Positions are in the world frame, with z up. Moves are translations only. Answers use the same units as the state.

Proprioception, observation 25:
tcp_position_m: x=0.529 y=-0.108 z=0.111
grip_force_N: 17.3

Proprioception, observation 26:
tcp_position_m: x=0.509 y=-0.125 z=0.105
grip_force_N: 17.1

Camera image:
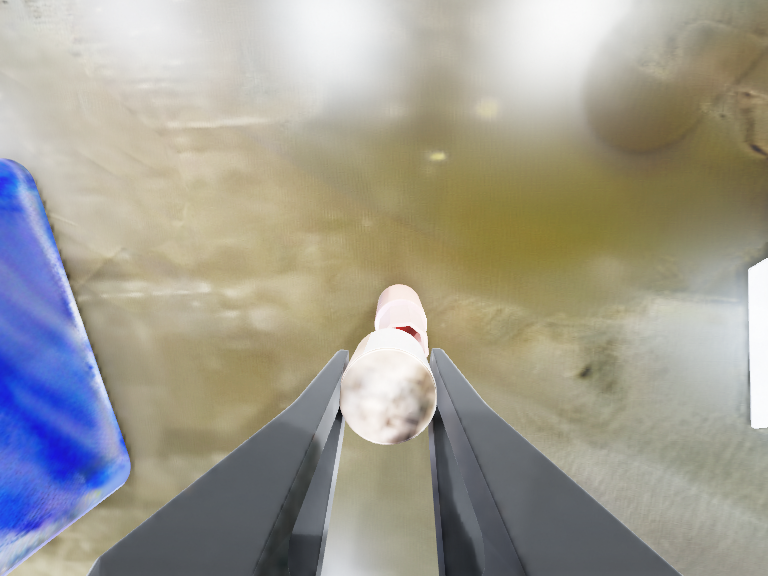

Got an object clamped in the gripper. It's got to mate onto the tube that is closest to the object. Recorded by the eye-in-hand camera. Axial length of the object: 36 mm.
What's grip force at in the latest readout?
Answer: 17.1 N
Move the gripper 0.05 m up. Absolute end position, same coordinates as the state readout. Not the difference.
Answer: x=0.509 y=-0.125 z=0.155
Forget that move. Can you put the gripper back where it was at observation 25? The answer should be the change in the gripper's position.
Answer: x=0.020 y=0.017 z=0.006
